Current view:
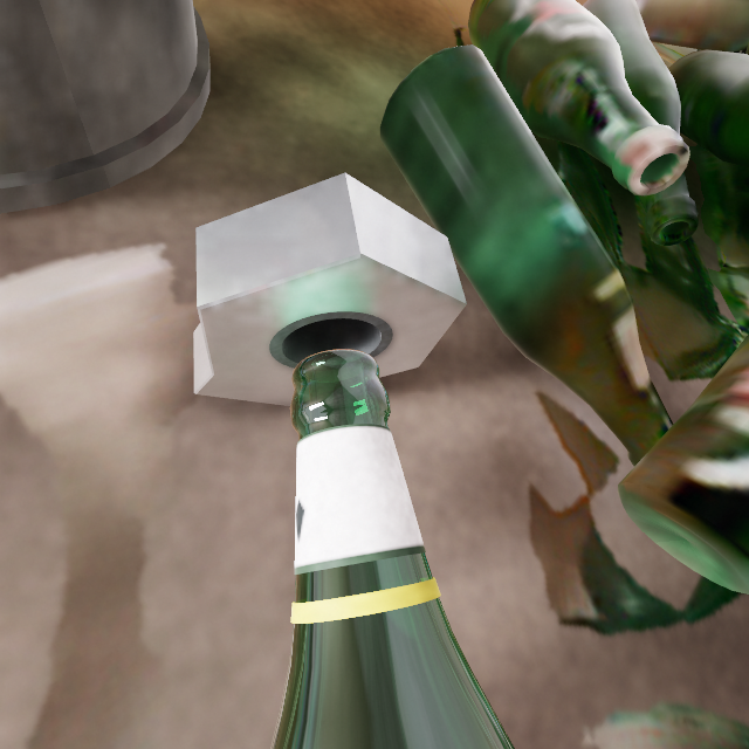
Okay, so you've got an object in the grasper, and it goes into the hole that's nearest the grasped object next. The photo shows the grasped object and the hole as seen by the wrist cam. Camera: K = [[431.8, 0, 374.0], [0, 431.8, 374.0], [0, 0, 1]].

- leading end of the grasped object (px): (335, 367)
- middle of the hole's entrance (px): (332, 344)
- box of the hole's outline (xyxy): [281, 318, 381, 366]
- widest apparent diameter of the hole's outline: 100 px
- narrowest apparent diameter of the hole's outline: 46 px
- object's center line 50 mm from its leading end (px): (357, 539)
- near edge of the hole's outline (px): (328, 319)
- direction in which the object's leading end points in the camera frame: [-0.16, -0.90, 0.40]
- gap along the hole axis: 6.5 mm
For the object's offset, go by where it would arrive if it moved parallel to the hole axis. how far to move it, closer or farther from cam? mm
closer, 2.8 mm
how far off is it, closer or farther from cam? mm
farther, 2.8 mm
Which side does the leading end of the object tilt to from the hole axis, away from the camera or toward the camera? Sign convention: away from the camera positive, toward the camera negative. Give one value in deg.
1
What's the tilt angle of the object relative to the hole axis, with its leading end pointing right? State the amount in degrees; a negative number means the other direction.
1
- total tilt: 1°
